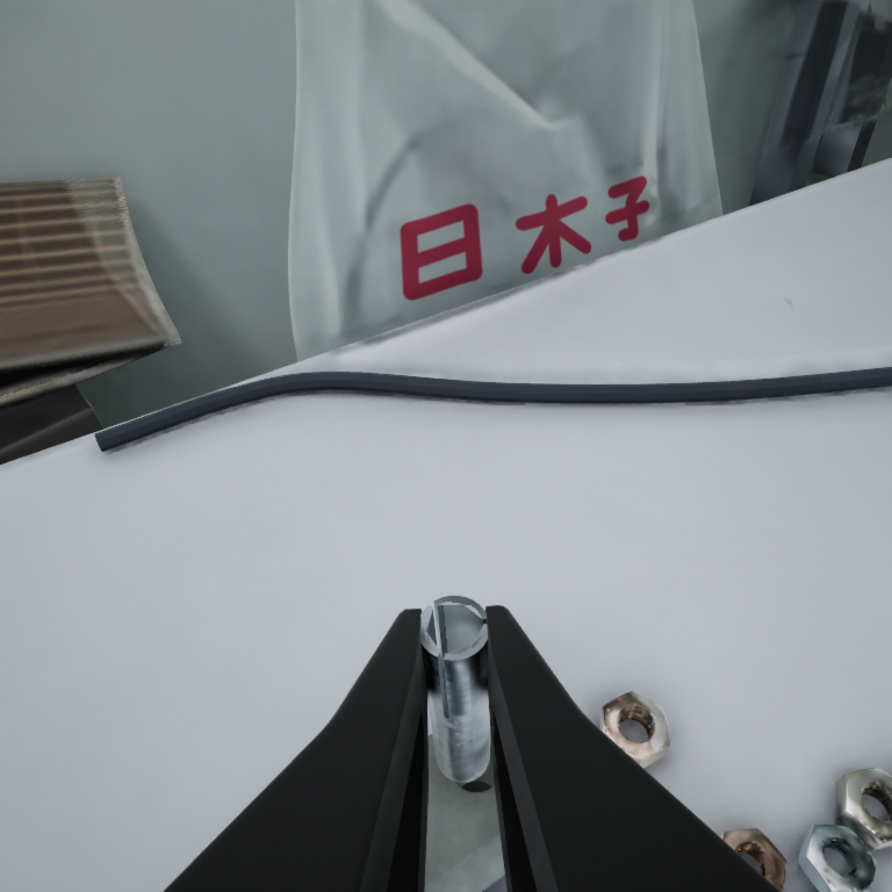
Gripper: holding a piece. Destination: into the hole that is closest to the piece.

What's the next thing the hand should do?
Move the piece 2.5 mm right and 3.6 mm away from the camera. Then guide it straight in.
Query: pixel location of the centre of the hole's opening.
(475, 762)
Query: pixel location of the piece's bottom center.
(463, 754)
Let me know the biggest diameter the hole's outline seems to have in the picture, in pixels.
59 px
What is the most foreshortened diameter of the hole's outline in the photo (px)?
56 px
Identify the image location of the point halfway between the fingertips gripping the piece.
(455, 638)
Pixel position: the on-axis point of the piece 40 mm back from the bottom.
(455, 650)
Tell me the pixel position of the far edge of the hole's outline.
(474, 734)
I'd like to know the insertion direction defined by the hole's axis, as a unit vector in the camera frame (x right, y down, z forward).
[0.04, 0.71, 0.71]
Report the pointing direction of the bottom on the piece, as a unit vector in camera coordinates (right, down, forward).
[0.05, 0.71, 0.71]
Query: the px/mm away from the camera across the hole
4.9
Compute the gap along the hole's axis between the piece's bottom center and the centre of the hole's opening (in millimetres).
14.3 mm
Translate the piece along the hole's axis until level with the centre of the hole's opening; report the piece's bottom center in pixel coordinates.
(464, 780)
